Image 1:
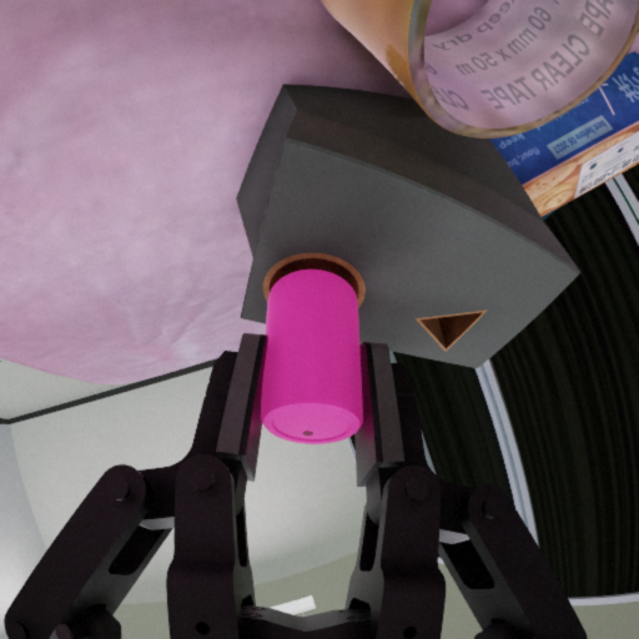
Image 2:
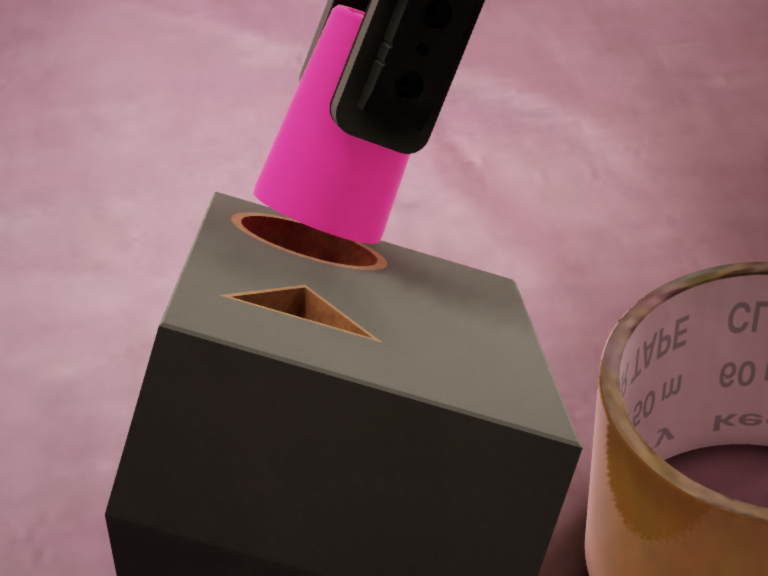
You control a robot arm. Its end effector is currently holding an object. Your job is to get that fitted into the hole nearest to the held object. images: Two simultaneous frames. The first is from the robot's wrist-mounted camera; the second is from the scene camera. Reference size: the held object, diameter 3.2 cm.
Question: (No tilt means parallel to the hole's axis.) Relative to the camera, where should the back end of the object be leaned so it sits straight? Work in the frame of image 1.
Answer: Away from the camera
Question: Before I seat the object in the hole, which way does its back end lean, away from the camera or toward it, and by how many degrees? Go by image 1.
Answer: Toward the camera, by 5 degrees.
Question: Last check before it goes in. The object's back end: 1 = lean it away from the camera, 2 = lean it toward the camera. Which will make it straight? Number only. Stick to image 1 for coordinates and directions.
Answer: 1
